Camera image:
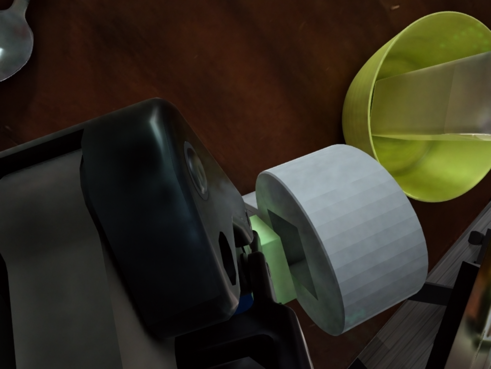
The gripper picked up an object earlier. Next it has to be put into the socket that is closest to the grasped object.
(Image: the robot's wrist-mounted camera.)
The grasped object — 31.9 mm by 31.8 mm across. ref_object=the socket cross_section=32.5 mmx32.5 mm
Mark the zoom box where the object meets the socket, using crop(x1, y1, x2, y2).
crop(220, 160, 380, 320)
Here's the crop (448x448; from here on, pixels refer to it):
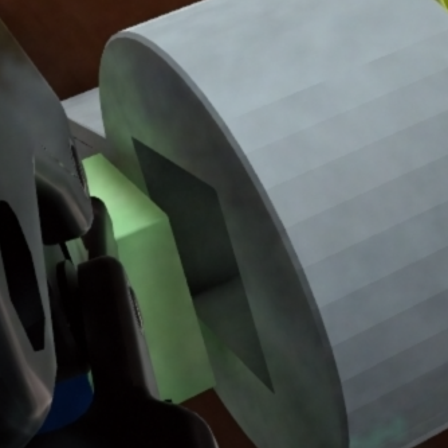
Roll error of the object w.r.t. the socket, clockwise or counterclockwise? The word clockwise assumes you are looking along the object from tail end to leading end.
clockwise
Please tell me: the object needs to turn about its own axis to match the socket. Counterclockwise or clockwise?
counterclockwise
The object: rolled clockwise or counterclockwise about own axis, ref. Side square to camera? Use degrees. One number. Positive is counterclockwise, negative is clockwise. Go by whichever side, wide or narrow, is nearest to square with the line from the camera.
-31
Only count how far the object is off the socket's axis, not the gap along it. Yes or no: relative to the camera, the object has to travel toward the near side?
Yes
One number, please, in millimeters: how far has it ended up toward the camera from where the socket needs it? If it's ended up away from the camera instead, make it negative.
-15.8 mm
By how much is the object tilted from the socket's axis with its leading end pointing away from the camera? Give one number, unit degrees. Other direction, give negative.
0
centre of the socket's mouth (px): [196, 253]
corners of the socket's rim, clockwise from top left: [130, 135], [215, 188], [275, 395], [182, 301]
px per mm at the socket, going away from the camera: 1.7
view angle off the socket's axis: 74 degrees
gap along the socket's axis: 3.1 mm
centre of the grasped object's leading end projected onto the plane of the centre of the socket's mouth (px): [169, 253]
